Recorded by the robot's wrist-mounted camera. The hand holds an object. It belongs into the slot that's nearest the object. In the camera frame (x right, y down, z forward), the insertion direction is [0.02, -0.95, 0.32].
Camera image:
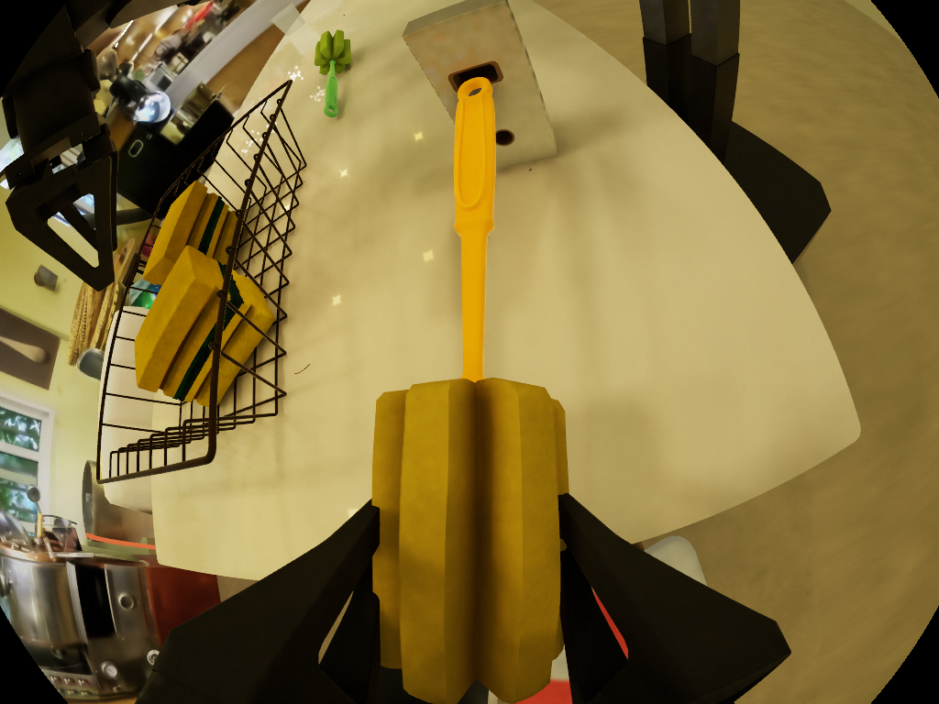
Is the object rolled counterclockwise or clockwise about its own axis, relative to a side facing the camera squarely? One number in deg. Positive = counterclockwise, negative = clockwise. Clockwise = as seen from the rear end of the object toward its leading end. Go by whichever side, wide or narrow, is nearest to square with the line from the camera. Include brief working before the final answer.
Across its leading end, its midline runs from (466, 84) to (483, 78)
Square to the camera, that would run from (465, 81) to (484, 81)
So it's rolled about 22° counterclockwise
So: 22
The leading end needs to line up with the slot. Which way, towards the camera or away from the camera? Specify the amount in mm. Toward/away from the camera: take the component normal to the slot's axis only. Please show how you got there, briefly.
Leading end at (475, 81), slot at (475, 77)
Gap along the axis ≈ 1.4 mm
Pushed straight in, it lands at (475, 80)
Its miss has a component of 3.0 px away from the camera
Scale that way ≈ 1.5 px/mm
Offset = 3.0 / 1.5 = 2.0 mm
So: 2.0 mm towards
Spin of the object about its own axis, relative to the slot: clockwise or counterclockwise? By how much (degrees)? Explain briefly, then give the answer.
Across its leading end, its midline runs from (466, 84) to (483, 78)
Matched to the slot, that would run from (466, 84) to (483, 78)
So it's rolled about 0°
So: 0 degrees
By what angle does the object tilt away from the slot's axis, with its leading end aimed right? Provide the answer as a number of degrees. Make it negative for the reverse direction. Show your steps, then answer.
Leading end at (475, 81)
50 mm back along its center line: (474, 134)
If it were straight, that would be at (473, 134)
The difference has a component of 0.9 px right
At about 2.28 px/mm, that's 0.9 / 2.28 = 0.4 mm
Its rear end leans asin(0.4 / 50) = 0° that way
So: 0
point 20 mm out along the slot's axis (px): (475, 95)
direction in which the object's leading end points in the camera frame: [0.01, -0.95, 0.31]
